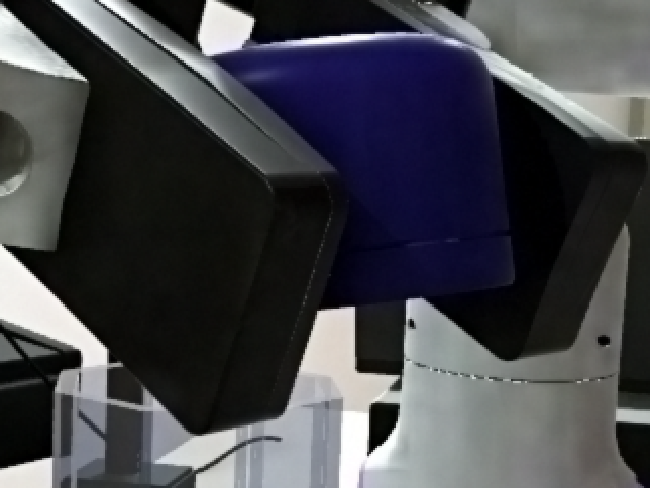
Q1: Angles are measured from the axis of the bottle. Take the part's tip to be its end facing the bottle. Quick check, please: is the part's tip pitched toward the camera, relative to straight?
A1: Yes

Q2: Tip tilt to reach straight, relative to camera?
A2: 6° away from the camera.

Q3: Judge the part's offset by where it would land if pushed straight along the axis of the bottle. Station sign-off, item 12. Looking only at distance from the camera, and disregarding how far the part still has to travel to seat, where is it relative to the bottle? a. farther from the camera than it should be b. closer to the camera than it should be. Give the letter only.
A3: a

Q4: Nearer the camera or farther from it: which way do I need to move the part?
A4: Nearer the camera.

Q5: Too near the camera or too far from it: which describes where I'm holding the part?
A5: Too far from it.

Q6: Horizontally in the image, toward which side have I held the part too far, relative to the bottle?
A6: The right.

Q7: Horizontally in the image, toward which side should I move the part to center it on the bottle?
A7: The left.

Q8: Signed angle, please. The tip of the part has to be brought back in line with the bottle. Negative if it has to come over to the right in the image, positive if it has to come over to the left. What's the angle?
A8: 9°

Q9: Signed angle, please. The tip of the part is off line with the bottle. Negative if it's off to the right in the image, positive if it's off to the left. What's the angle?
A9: -9°

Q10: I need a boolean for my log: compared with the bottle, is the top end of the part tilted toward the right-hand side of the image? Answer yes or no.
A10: no
